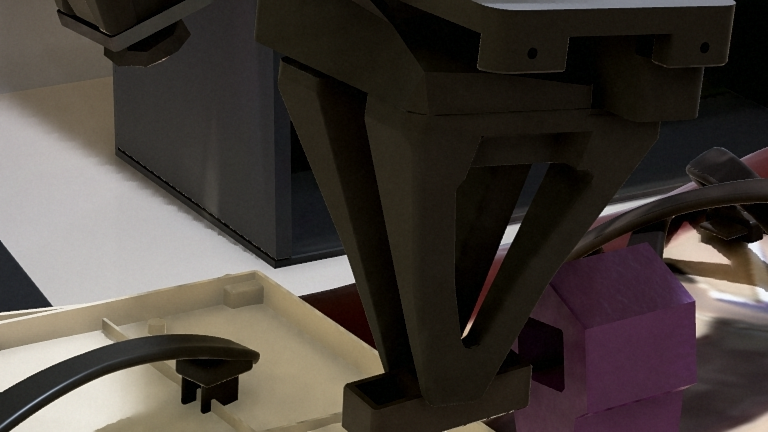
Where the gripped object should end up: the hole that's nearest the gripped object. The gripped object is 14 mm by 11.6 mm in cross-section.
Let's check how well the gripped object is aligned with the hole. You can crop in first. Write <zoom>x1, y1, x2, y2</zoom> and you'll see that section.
<zoom>330, 92, 670, 432</zoom>
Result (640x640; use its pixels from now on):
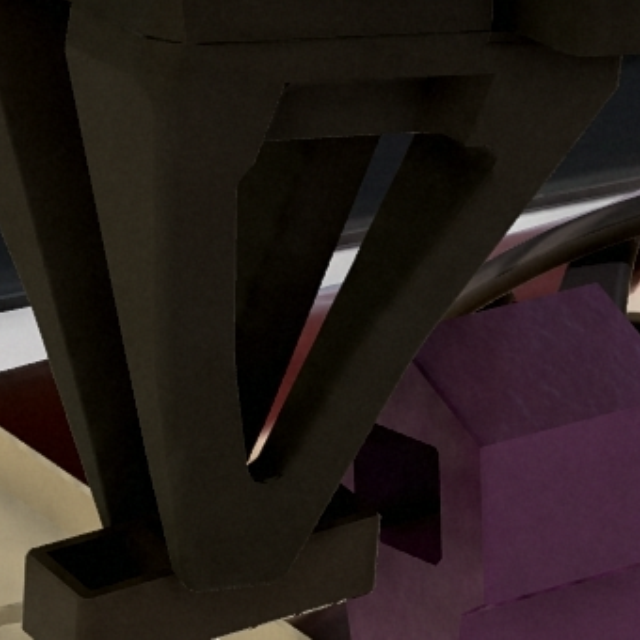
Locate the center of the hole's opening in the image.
(396, 490)
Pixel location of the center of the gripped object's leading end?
(349, 530)
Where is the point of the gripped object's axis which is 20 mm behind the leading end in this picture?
(215, 569)
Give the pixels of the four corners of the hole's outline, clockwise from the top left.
(351, 413), (438, 448), (442, 568), (355, 531)
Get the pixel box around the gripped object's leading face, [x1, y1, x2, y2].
[314, 464, 385, 596]
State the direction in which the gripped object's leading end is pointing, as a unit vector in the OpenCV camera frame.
[0.84, -0.21, 0.50]
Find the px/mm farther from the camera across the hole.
4.5
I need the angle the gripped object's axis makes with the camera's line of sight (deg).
58.2
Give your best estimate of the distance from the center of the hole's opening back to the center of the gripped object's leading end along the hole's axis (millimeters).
9.1
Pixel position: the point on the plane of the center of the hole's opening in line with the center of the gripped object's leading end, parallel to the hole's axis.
(408, 514)
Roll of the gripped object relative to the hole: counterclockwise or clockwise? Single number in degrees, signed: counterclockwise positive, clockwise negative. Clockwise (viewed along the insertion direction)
-11.9
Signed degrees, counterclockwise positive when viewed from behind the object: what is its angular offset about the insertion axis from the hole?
-11.9
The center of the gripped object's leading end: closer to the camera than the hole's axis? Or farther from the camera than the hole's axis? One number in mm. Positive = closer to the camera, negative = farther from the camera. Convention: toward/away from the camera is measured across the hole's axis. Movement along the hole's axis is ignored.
1.2
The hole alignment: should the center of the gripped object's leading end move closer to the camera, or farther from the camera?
farther
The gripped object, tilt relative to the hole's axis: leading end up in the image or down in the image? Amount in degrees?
1.0 degrees up
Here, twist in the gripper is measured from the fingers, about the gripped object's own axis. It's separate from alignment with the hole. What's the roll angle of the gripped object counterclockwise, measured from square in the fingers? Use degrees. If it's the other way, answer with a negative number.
-8.1
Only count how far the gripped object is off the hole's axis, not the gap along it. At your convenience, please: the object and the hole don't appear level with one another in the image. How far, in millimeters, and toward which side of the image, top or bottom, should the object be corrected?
Toward the top, 3.2 mm
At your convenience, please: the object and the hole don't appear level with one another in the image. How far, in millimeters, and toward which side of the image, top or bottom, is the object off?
Toward the bottom, 3.2 mm
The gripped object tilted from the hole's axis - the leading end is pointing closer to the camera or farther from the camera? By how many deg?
1.4 degrees closer
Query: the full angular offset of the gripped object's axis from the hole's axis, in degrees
1.7
